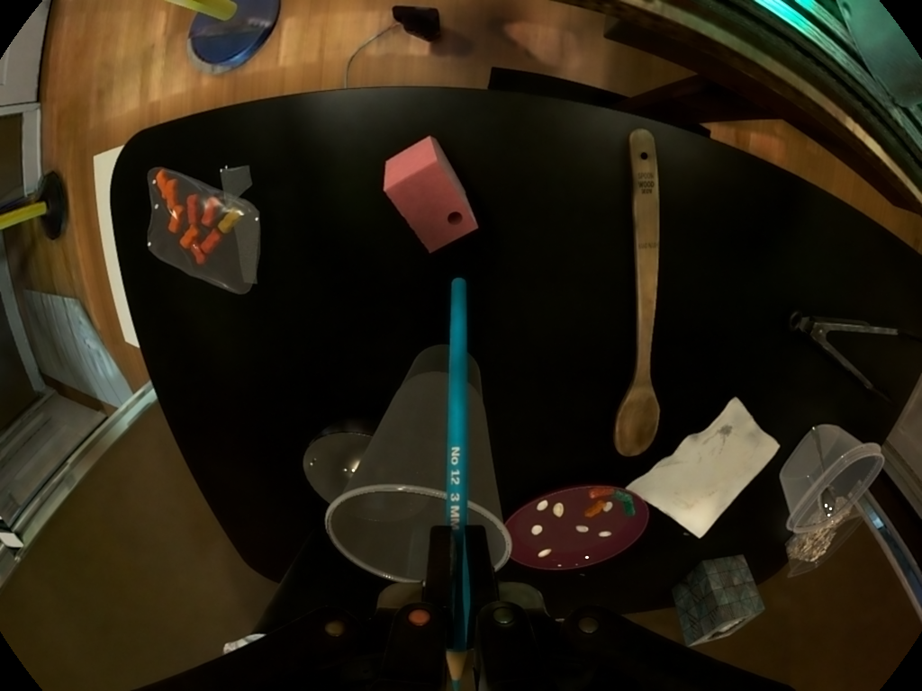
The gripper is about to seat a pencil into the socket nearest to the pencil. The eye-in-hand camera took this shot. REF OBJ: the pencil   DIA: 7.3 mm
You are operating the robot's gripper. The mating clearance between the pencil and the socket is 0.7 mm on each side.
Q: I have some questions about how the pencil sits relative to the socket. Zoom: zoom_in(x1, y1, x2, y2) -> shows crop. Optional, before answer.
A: zoom_in(390, 180, 530, 320)
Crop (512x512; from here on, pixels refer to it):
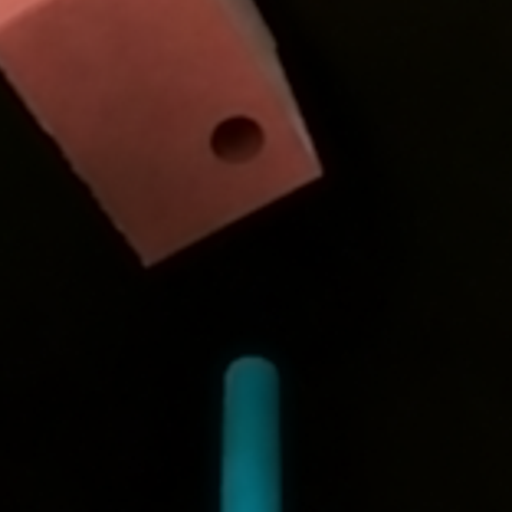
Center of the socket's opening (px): (237, 140)

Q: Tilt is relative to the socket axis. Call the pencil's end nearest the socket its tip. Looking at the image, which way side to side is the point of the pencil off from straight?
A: Right

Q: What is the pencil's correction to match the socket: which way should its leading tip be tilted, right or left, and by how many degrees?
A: Left, 10 degrees
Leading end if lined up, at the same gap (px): (279, 282)
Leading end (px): (252, 373)
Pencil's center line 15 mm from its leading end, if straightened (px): (268, 442)

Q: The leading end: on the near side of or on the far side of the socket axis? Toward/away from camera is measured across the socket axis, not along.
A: Far side

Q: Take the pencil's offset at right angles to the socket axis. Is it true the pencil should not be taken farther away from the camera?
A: Yes
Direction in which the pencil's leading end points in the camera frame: [0.00, -0.80, 0.60]
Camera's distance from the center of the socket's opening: 21.6 cm
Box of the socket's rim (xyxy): [209, 115, 264, 163]
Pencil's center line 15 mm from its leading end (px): (251, 452)
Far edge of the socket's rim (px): (243, 163)
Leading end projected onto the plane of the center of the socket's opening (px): (216, 221)
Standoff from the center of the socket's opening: 41.3 mm

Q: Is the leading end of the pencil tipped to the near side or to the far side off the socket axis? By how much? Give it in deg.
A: 5° to the near side

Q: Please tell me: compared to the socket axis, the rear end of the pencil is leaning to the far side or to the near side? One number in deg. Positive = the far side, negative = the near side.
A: +5
